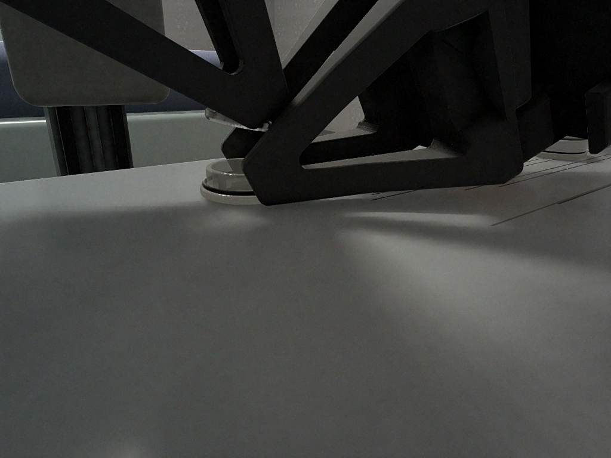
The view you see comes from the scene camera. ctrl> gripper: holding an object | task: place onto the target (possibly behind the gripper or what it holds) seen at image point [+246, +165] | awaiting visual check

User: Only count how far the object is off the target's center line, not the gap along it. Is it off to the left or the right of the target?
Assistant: left

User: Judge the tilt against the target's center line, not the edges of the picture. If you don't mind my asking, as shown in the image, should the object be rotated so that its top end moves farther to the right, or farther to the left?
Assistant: Its top end should move 11° farther to the left.

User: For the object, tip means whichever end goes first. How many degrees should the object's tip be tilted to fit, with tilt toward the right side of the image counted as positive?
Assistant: 11°

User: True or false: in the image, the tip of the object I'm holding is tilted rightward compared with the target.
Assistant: False

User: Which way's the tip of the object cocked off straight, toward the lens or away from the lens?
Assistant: Toward

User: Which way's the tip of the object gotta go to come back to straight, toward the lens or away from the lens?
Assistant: Away
